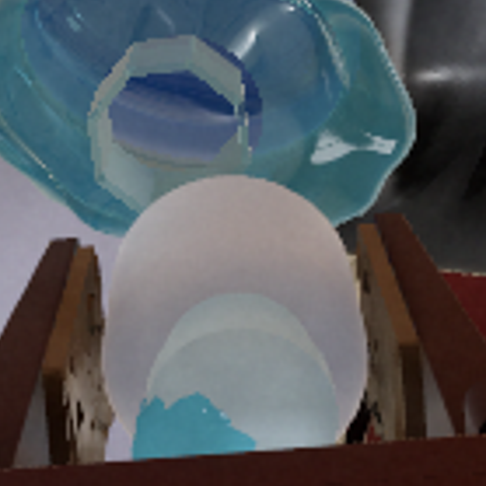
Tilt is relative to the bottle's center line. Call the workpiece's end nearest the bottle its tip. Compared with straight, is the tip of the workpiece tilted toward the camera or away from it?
The tip is tilted 2° toward the camera.
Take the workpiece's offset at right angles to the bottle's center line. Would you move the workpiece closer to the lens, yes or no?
Yes
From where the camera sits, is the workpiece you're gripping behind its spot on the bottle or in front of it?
Behind
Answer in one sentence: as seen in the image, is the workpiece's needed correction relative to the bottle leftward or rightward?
Its needed correction is leftward.
